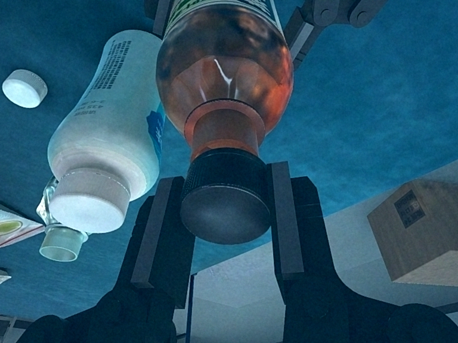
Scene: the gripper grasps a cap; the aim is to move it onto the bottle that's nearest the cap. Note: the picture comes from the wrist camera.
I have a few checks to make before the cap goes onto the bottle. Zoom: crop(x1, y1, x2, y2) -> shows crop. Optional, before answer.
crop(160, 110, 320, 270)
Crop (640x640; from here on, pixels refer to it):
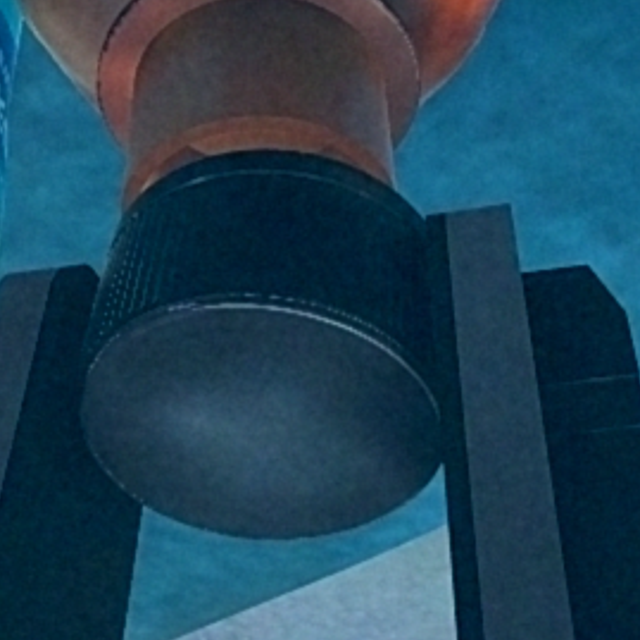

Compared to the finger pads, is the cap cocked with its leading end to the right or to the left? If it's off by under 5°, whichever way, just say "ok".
ok

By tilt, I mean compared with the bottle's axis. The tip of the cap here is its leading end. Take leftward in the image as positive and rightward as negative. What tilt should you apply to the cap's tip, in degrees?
5°

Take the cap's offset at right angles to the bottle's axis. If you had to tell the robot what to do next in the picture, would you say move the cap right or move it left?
I'd say move it left.

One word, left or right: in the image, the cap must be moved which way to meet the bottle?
left

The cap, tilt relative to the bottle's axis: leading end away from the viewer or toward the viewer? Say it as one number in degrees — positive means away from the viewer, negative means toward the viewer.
7

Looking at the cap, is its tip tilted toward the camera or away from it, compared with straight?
away

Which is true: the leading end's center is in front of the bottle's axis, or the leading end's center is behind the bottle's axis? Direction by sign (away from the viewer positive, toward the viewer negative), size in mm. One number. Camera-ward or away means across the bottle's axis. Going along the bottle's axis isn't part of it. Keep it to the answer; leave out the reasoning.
2

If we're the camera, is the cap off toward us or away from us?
away from us

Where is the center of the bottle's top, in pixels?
(259, 219)

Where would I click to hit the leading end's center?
(275, 284)

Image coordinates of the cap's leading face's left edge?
(108, 275)

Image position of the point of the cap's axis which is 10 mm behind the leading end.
(267, 367)

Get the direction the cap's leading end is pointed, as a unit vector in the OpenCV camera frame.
[0.07, -0.66, 0.75]

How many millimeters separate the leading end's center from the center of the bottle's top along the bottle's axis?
6 mm

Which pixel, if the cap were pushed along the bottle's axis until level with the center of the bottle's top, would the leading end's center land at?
(275, 234)
